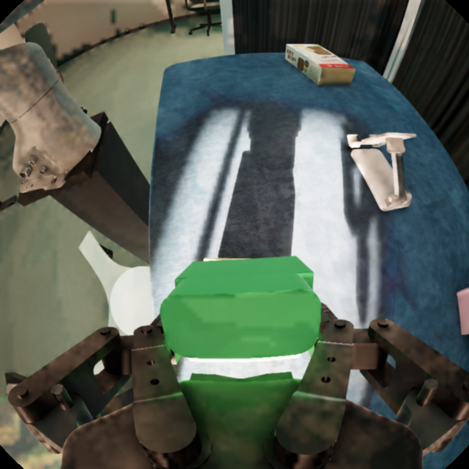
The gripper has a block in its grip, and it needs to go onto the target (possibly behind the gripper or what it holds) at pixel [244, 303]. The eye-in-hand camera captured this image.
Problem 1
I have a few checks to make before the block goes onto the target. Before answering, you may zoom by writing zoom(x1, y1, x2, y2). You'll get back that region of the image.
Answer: zoom(180, 210, 370, 400)
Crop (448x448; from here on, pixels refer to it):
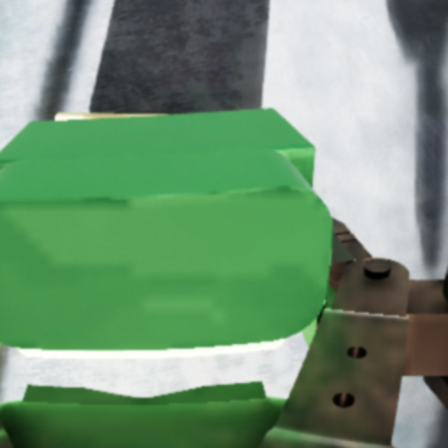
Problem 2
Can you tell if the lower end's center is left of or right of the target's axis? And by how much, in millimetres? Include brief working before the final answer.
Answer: Lower end at x=151, y=225, target at x=152, y=219
Gap along the axis ≈ 24.5 mm
Pushed straight on, it lands at x=151, y=228
Its miss has a component of 1.1 px left
Scale that way ≈ 3.12 px/mm
Offset = 1.1 / 3.12 = 0.4 mm
Answer: 0.4 mm left
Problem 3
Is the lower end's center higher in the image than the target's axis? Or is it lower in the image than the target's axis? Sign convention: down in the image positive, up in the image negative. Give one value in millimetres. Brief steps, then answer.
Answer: Lower end at x=151, y=225, target at x=152, y=219
Gap along the axis ≈ 24.5 mm
Pushed straight on, it lands at x=151, y=228
Its miss has a component of 9.3 px down in the image
Scale that way ≈ 3.07 px/mm
Offset = 9.3 / 3.07 = 3.0 mm
Answer: 3.0
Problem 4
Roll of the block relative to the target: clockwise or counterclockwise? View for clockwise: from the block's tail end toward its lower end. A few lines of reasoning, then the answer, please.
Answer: Across its lower end, its midline runs from x=30, y=227 to x=274, y=216
Matched to the target, that would run from x=29, y=219 to x=274, y=224
So it's rolled about 4° counterclockwise
Answer: counterclockwise
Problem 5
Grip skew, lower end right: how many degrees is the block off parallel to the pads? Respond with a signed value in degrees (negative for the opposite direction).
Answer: 0
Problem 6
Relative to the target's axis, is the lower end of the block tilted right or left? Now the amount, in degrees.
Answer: 1 degree right
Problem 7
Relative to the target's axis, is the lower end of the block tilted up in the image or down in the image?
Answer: up
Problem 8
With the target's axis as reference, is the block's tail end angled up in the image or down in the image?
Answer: down
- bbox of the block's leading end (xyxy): [17, 106, 275, 317]
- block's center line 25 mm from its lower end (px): x=150, y=270
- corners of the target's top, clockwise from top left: x=48, y=110, x=261, y=113, x=263, y=326, x=36, y=321
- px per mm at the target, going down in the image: 3.1
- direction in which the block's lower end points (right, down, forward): [0.05, -0.11, 0.99]
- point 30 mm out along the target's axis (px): x=152, y=212
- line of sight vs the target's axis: 3 degrees
